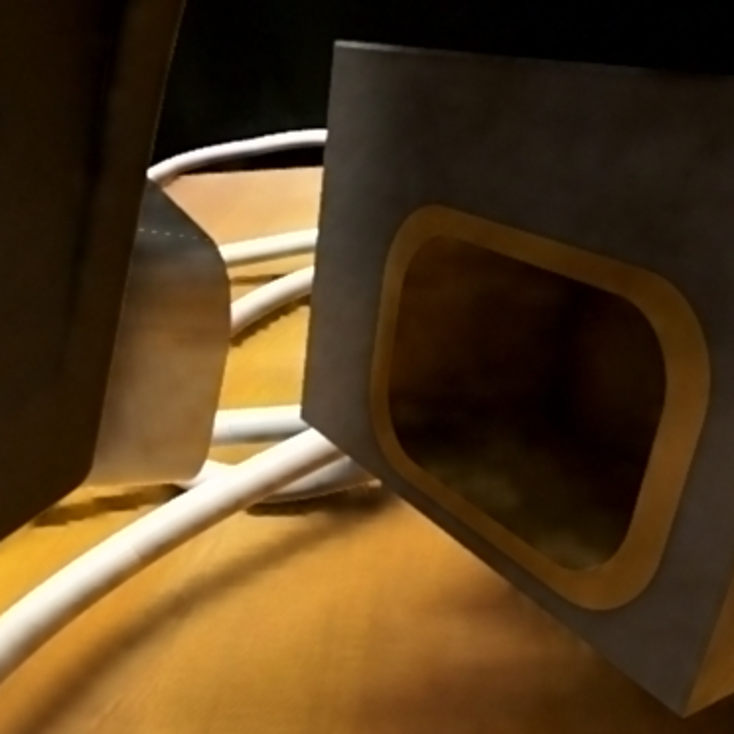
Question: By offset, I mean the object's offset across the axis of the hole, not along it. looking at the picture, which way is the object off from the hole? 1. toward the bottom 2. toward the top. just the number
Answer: 2

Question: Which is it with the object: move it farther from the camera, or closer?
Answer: Move it closer to the camera, 22.8 mm.

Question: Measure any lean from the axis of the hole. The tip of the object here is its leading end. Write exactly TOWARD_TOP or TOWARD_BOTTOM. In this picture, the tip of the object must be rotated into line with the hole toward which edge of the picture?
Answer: TOWARD_TOP

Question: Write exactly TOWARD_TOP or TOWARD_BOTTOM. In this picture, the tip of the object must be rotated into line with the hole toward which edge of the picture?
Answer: TOWARD_TOP

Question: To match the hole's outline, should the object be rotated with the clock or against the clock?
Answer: against

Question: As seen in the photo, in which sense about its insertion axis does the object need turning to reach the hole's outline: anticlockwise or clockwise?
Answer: anticlockwise
